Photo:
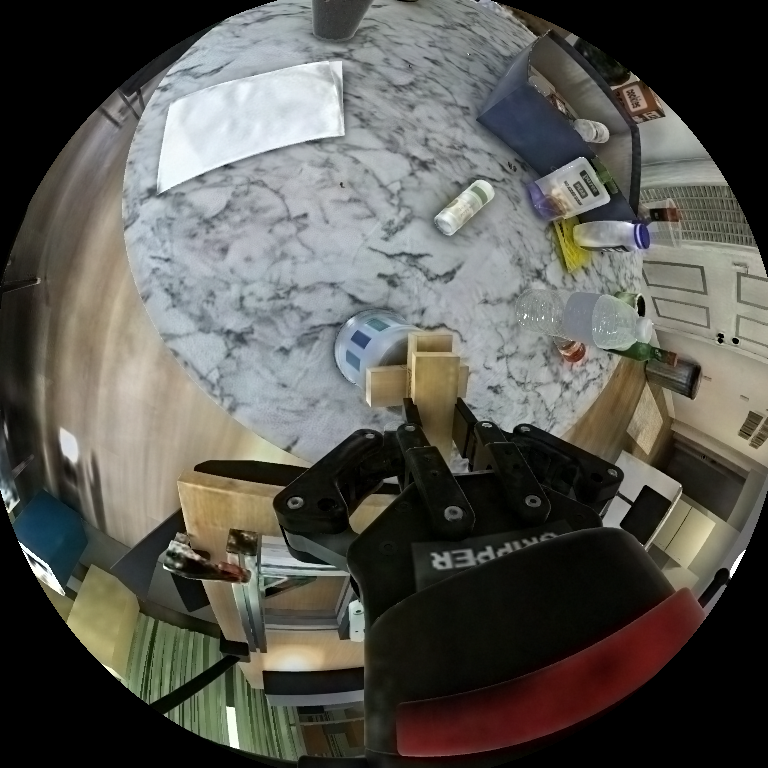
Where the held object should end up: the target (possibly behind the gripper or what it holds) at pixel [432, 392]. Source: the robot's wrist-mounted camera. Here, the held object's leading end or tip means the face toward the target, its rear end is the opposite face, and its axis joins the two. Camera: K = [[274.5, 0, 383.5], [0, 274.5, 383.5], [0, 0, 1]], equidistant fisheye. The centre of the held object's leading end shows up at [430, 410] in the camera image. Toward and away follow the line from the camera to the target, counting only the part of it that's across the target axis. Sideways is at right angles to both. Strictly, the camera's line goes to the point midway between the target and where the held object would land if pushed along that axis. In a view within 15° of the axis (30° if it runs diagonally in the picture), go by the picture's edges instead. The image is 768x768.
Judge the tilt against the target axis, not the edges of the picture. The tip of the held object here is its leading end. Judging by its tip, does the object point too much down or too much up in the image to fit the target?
up
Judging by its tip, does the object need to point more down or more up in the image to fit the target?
down
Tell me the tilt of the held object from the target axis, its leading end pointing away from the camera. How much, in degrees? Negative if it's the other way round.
+12
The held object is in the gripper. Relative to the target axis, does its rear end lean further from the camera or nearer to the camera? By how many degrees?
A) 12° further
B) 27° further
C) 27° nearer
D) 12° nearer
D
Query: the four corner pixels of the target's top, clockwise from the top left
[416, 334], [453, 334], [444, 440], [411, 446]
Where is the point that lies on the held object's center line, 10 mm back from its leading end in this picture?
[433, 416]
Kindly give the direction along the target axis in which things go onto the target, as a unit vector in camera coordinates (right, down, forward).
[-0.28, -0.29, 0.91]
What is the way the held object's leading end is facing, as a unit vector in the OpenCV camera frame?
[-0.03, -0.29, 0.96]
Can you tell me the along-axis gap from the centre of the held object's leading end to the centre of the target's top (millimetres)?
6.9
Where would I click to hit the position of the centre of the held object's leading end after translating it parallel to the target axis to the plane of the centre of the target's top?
[425, 406]
